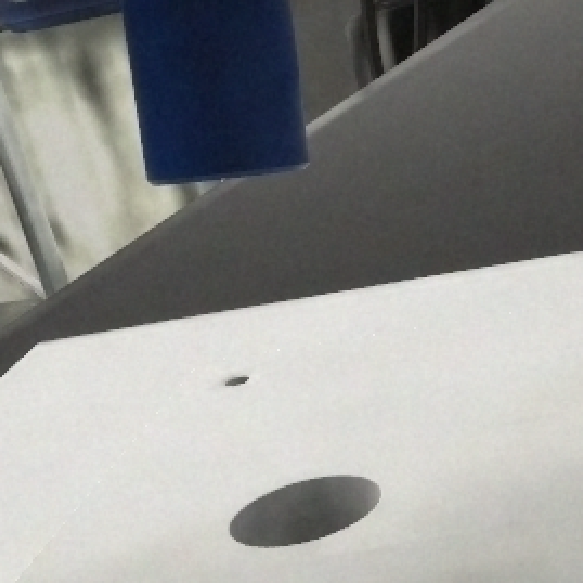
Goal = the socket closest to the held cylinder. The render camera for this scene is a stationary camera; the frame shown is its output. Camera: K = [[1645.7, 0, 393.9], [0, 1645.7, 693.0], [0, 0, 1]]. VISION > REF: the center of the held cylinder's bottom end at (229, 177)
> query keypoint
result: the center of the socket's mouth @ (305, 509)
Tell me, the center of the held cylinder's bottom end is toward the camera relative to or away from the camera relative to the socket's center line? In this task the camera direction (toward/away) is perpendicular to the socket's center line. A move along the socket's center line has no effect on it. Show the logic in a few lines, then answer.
Bottom at (229, 177), socket at (305, 509)
Gap along the axis ≈ 35.5 mm
Pushed straight in, it lands at (322, 510)
Its miss has a component of 5.8 px toward the camera
Scale that way ≈ 3.6 px/mm
Offset = 5.8 / 3.6 = 1.6 mm
=> Toward
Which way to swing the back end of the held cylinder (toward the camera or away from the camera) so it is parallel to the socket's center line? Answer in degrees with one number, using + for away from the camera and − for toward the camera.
-10
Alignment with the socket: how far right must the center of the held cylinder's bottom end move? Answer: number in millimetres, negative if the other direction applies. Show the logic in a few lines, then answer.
Bottom at (229, 177), socket at (305, 509)
Gap along the axis ≈ 35.5 mm
Pushed straight in, it lands at (322, 510)
Its miss has a component of 16.6 px right
Scale that way ≈ 9.4 px/mm
Offset = 16.6 / 9.4 = 1.8 mm
=> -1.8
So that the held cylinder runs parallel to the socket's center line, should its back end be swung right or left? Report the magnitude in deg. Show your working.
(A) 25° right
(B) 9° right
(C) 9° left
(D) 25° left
Bottom at (229, 177)
10 mm back along its center line: (214, 65)
If it were straight, that would be at (199, 69)
The difference has a component of 16.1 px right
At about 10.76 px/mm, that's 16.1 / 10.76 = 1.5 mm
Its back end leans asin(1.5 / 10) = 9° that way, so its bottom points left
=> C
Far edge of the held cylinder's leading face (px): (226, 175)
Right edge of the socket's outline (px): (380, 488)
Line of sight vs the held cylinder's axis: 89°
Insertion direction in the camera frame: [0.23, 0.84, 0.49]
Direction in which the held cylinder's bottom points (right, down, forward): [0.10, 0.94, 0.33]
